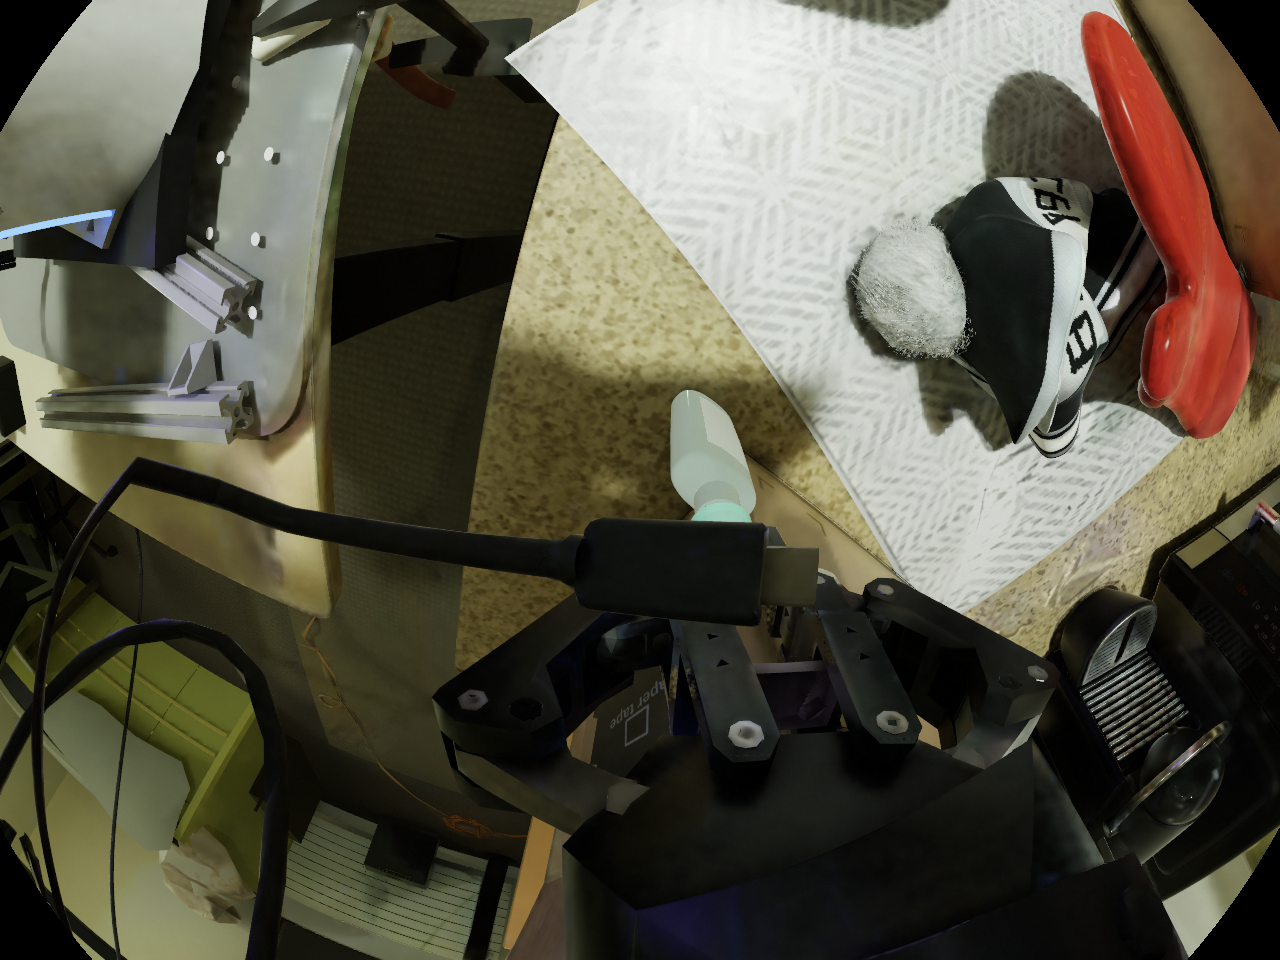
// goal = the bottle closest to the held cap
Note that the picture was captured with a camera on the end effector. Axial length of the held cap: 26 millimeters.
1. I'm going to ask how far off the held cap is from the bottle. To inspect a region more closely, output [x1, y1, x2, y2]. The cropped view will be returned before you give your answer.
[680, 480, 780, 580]
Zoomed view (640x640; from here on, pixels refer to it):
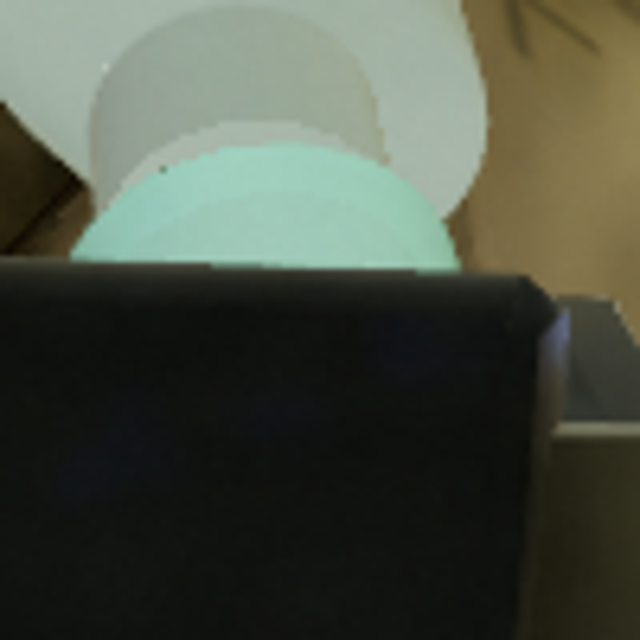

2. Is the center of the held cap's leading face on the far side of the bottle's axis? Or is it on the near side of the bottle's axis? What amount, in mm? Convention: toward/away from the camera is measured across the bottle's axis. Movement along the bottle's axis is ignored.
0.2 mm to the far side

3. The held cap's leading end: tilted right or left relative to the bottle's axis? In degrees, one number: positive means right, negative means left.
-1

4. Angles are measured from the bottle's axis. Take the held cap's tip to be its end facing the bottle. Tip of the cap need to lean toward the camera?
No
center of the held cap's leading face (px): (258, 293)
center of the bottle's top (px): (251, 251)
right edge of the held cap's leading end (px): (456, 260)
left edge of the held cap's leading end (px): (59, 325)
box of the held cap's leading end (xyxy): [60, 139, 455, 434]
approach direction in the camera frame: [0.05, -0.48, 0.88]
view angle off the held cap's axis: 43°
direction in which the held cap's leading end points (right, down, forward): [0.01, -0.61, 0.80]
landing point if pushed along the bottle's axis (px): (252, 254)
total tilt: 9°
